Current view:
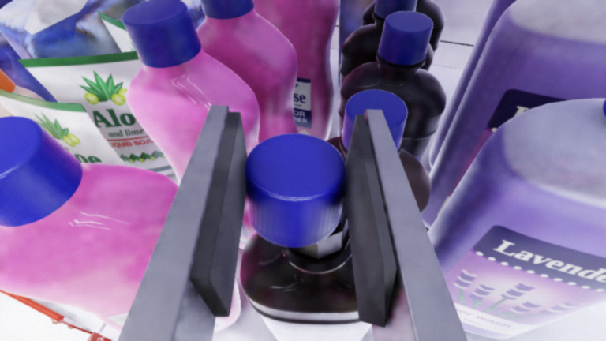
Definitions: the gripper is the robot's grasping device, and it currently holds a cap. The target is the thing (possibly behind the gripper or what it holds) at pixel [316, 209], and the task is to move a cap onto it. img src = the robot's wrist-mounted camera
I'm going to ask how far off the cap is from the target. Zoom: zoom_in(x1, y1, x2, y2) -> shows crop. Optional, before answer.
zoom_in(190, 140, 370, 320)
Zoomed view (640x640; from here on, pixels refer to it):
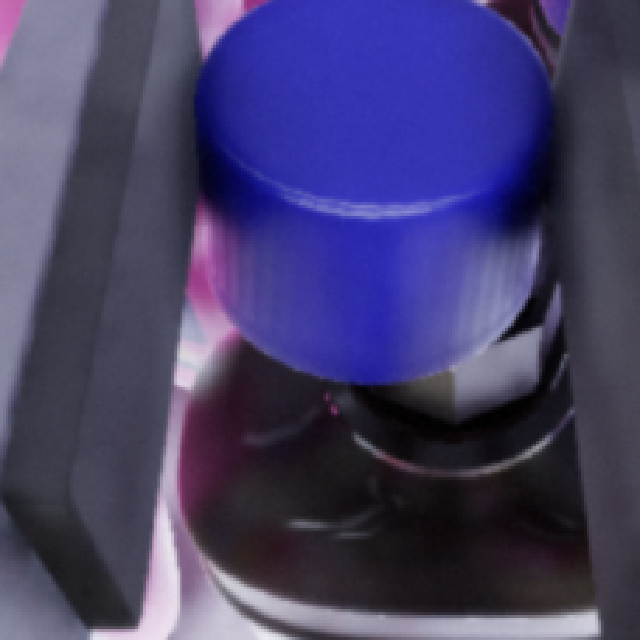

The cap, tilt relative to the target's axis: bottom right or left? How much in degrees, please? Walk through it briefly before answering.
Bottom at (371, 242)
10 mm back along its center line: (373, 162)
If it were straight, that would be at (363, 175)
The difference has a component of 10.9 px right
At about 12.55 px/mm, that's 10.9 / 12.55 = 0.9 mm
Its rear end leans asin(0.9 / 10) = 5° that way, so its bottom points left
Answer: 5° left

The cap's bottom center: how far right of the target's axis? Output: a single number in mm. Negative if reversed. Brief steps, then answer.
Bottom at (371, 242), target at (450, 248)
Gap along the axis ≈ 10.4 mm
Pushed straight on, it lands at (378, 301)
Its miss has a component of 75.4 px left
Scale that way ≈ 10.48 px/mm
Offset = 75.4 / 10.48 = 7.2 mm
Answer: -7.2

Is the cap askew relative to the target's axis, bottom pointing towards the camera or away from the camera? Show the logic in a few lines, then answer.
If it were straight, the cap would be seen about 32° from end-on
It's seen about 40° from end-on
Its rear end leans 40 - 32 = 8° away from the camera, so its bottom points towards the camera
Answer: Towards

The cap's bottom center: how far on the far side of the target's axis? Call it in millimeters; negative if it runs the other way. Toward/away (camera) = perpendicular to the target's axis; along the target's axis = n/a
-5.2

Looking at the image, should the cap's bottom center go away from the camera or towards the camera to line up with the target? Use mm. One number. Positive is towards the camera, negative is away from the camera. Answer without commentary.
-5.2

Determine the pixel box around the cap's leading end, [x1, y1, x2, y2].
[204, 128, 535, 385]
